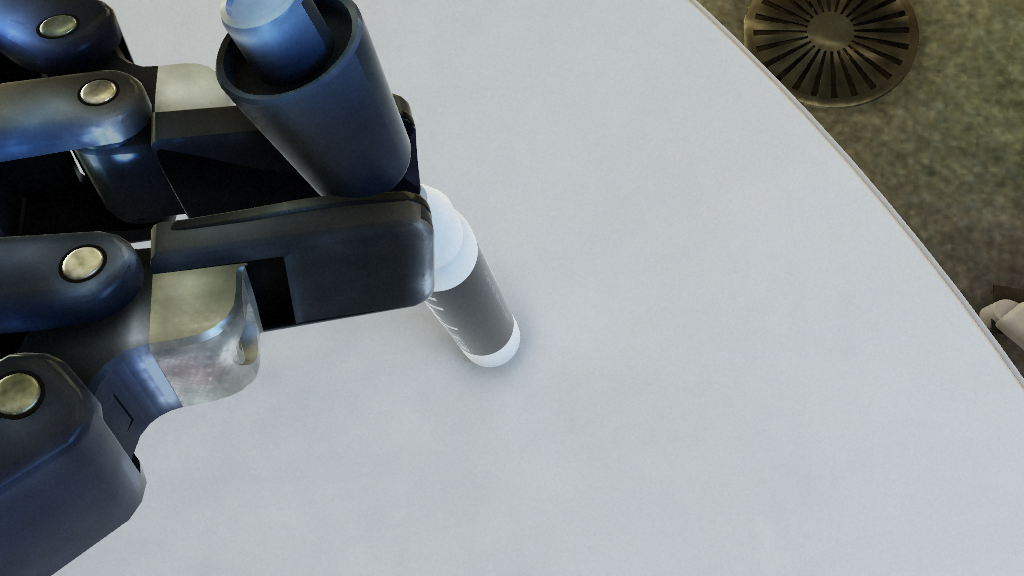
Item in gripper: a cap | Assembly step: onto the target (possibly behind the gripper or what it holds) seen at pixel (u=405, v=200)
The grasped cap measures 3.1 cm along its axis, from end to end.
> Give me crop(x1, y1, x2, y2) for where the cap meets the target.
crop(190, 0, 590, 400)
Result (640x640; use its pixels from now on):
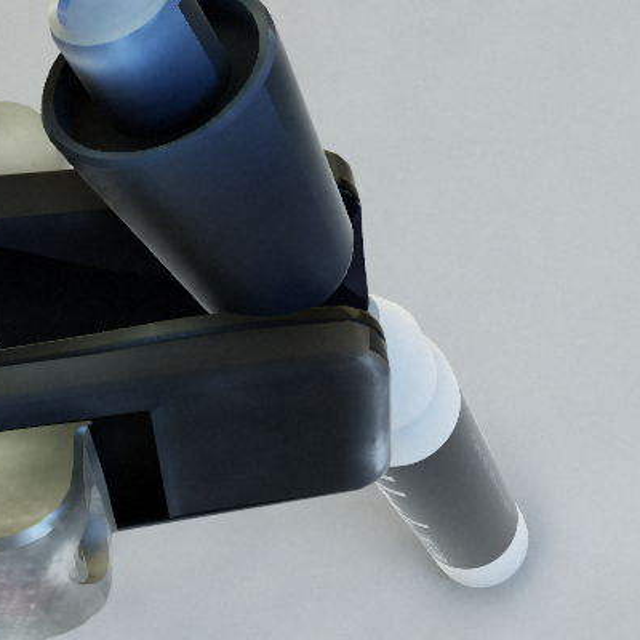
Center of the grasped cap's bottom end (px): [275, 261]
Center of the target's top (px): [344, 320]
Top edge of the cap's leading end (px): [287, 194]
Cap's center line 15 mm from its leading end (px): [204, 147]
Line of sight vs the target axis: 27 degrees
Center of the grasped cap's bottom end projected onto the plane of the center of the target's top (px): [345, 364]
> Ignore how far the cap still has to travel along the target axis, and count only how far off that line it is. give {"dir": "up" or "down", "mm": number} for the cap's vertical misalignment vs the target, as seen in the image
{"dir": "down", "mm": 5.2}
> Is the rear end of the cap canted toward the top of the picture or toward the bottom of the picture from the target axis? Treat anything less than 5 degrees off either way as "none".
Up
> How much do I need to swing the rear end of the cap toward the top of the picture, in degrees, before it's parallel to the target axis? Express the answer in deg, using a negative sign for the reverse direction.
-13
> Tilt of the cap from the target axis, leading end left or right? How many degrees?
6 degrees right
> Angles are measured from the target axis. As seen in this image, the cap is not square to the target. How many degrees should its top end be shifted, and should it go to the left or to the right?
6 degrees, to the right
